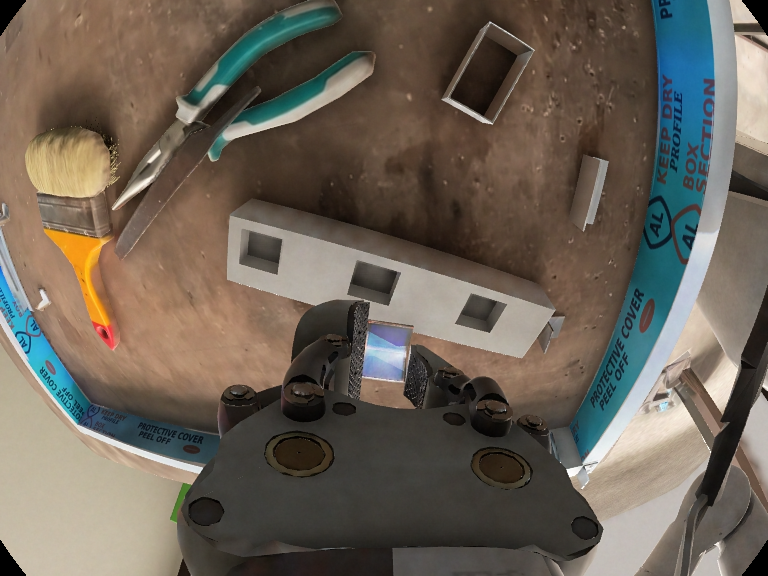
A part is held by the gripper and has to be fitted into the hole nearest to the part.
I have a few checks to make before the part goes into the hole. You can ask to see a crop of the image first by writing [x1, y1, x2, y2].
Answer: [280, 200, 470, 390]
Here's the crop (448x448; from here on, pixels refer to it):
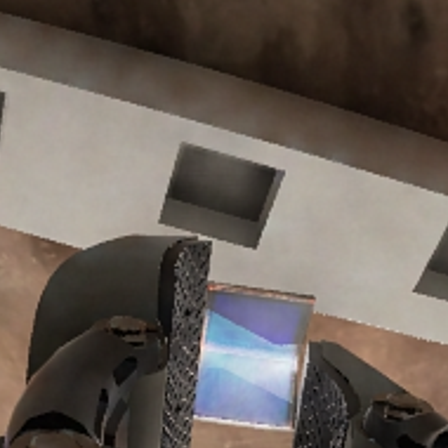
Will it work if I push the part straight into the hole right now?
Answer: Not yet. Swing the part's back end 4° toward the camera, pivoting on its leading end. Roll it 8° clockwise, as seen from its back end. Shift the part 10.0 mm left and 11.8 mm toward the camera. Then guide it straight in.
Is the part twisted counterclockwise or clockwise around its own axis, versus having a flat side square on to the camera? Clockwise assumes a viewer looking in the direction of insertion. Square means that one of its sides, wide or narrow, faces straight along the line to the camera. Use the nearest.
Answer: clockwise
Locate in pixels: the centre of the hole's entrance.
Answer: (220, 197)
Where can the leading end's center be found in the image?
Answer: (254, 323)
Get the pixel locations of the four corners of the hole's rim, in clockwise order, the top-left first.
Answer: (181, 141), (285, 171), (256, 250), (157, 223)
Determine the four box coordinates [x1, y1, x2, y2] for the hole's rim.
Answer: [157, 141, 285, 250]
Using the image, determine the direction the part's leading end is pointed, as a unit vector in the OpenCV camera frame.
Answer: [0.06, -0.58, 0.81]
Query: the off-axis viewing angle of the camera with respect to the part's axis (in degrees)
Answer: 45°
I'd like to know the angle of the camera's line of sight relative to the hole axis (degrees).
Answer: 32°
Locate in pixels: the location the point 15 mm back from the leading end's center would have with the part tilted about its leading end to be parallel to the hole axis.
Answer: (251, 375)
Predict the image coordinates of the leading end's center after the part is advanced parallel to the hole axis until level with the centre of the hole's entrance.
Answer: (259, 244)
